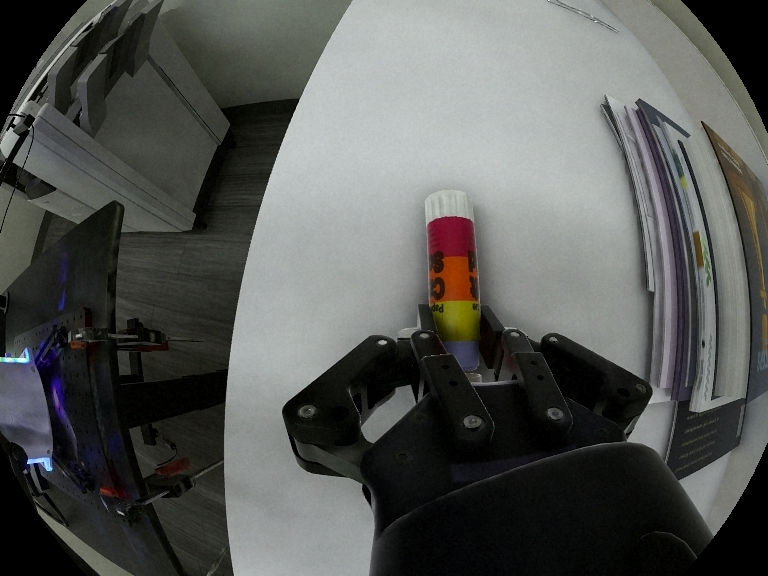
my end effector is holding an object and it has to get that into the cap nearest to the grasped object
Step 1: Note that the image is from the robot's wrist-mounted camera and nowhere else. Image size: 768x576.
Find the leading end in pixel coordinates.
(455, 369)

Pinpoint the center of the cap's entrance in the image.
(455, 375)

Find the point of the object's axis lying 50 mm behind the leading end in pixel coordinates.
(453, 281)

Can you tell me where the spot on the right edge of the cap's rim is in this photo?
(479, 375)

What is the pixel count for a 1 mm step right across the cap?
1.8

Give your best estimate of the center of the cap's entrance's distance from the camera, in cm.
16.1 cm

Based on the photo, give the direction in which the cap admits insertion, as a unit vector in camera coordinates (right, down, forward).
[-0.01, 0.98, -0.19]

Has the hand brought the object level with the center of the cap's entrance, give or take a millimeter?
no

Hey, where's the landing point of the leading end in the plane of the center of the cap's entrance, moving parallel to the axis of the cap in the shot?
(455, 375)

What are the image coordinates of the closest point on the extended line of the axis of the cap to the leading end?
(455, 369)

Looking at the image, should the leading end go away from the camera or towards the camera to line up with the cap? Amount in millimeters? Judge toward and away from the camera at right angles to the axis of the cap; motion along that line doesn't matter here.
Can't tell exactly from this view: probably between 7.0 mm towards and 14.0 mm away. A closer look or another angle would help.

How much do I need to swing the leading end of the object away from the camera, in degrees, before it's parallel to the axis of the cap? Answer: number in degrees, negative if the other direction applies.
0

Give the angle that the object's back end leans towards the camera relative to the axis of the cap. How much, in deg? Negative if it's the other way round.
0
